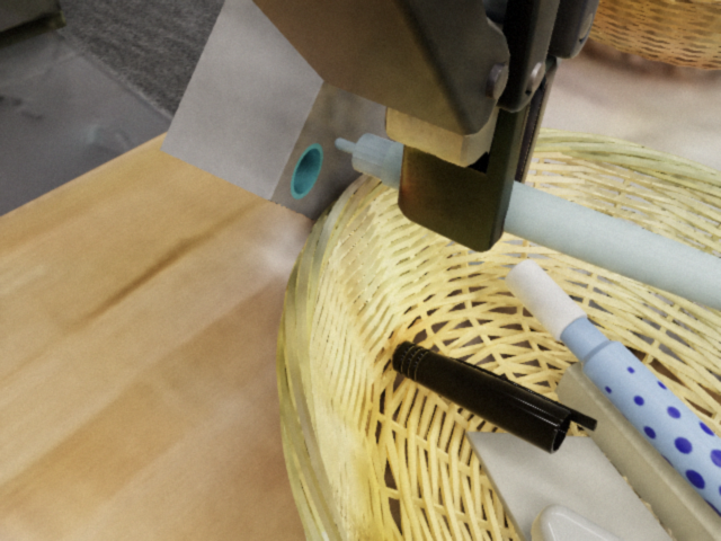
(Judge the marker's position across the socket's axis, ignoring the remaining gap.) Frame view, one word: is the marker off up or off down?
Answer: up
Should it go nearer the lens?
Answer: No
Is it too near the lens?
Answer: Yes
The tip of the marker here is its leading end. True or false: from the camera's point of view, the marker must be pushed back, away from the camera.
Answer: True
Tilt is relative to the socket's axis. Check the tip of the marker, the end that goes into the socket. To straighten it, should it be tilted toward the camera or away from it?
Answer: Toward the camera
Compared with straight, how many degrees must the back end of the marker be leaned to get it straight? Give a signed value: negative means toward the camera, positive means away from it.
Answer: +7.2°
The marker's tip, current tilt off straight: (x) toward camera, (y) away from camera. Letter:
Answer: y
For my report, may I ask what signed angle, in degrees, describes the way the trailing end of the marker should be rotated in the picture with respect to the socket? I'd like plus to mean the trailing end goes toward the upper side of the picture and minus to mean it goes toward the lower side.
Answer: -1.7°
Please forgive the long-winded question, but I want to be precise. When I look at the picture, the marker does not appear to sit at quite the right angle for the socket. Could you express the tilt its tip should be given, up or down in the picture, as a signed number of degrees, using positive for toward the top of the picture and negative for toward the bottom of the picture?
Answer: +1.7°
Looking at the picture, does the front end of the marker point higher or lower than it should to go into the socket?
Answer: lower
